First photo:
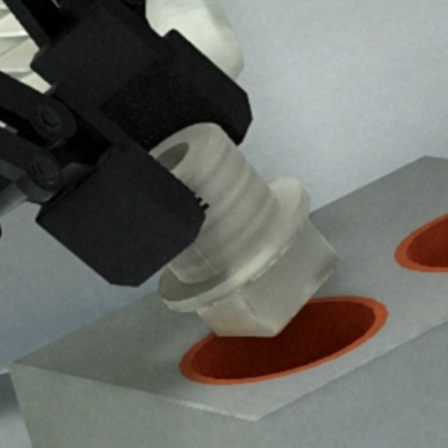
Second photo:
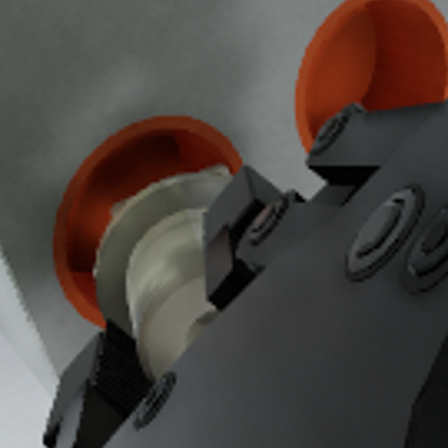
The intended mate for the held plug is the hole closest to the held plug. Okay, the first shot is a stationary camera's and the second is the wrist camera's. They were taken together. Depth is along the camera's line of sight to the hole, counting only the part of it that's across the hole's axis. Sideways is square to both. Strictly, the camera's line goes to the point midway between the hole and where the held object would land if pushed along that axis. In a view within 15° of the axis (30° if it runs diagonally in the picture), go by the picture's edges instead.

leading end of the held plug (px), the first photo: (281, 299)
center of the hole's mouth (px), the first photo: (283, 339)
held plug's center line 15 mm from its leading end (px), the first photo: (221, 229)
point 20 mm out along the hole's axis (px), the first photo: (248, 219)
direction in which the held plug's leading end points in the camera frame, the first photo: [0.62, 0.72, 0.31]
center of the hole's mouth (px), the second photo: (156, 225)
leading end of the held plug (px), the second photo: (186, 236)
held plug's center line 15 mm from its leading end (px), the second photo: (204, 286)
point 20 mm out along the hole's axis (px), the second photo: (233, 283)
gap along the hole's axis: 0.0060 m
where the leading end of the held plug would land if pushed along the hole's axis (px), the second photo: (165, 220)
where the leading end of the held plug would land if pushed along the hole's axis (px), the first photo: (291, 335)

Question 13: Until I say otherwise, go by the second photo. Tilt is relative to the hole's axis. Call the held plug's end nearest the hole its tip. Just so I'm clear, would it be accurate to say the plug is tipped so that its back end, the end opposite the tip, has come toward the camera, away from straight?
Yes

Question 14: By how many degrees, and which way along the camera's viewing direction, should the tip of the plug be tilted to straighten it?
17° toward the camera

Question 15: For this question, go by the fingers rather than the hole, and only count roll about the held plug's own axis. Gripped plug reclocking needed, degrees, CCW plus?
+30°

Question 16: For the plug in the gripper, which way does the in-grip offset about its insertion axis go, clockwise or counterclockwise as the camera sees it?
clockwise

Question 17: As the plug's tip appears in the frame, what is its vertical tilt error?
Tip tilted up

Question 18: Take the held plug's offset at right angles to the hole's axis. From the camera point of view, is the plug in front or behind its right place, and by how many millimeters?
Behind, 0.8 mm

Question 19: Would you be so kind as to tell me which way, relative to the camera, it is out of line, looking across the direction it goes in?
Away from the camera

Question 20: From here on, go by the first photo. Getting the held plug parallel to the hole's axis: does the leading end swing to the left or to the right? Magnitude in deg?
22° left

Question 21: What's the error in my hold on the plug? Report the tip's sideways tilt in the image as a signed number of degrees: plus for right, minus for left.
22°
